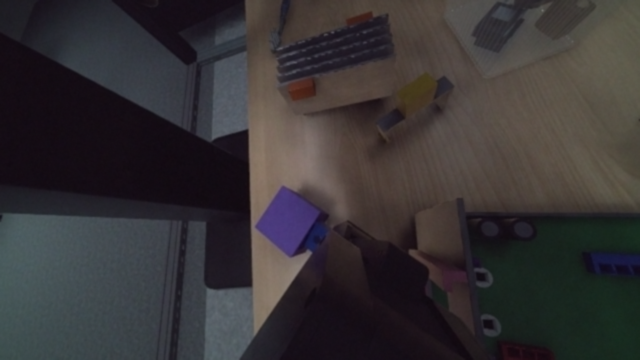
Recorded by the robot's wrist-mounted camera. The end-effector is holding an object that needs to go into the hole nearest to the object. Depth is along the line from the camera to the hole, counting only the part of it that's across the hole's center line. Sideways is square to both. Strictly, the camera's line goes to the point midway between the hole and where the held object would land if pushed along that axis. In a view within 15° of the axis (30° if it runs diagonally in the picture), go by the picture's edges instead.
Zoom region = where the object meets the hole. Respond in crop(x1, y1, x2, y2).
crop(260, 200, 360, 300)
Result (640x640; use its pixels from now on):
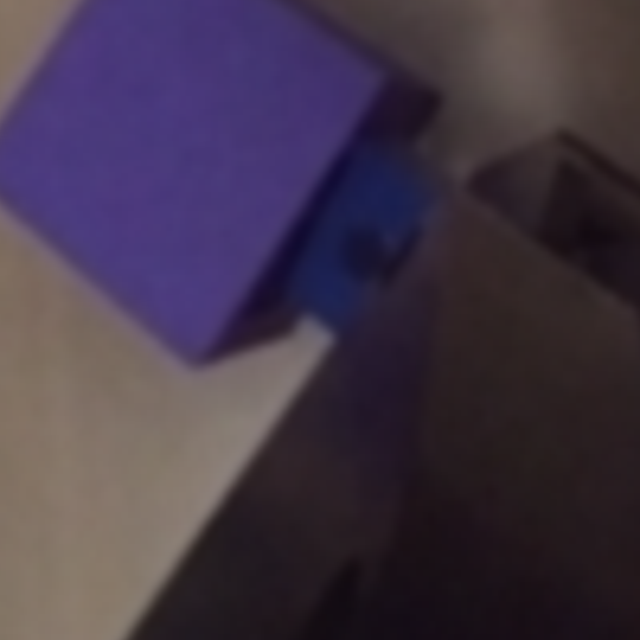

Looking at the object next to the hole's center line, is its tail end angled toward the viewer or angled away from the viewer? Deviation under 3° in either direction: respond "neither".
toward

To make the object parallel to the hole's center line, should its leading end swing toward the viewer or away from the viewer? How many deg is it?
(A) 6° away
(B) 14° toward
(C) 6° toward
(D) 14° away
B

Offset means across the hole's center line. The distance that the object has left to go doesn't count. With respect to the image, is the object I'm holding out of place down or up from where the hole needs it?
up

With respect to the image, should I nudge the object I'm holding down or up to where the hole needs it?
down

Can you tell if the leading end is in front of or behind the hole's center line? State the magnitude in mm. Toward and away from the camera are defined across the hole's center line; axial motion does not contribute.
Hard to tell from this view: probably between 13.0 mm in front and 4.0 mm behind. I'd look again from closer, or from another side.

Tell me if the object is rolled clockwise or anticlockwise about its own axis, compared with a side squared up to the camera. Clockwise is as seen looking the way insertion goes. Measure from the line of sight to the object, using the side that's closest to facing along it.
anticlockwise

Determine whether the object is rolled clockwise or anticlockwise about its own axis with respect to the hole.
anticlockwise
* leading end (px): [344, 211]
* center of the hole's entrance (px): [318, 224]
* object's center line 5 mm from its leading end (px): [367, 232]
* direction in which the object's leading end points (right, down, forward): [-0.69, -0.44, 0.57]
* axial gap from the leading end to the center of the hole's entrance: 2.0 mm
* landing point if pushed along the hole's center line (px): [333, 203]
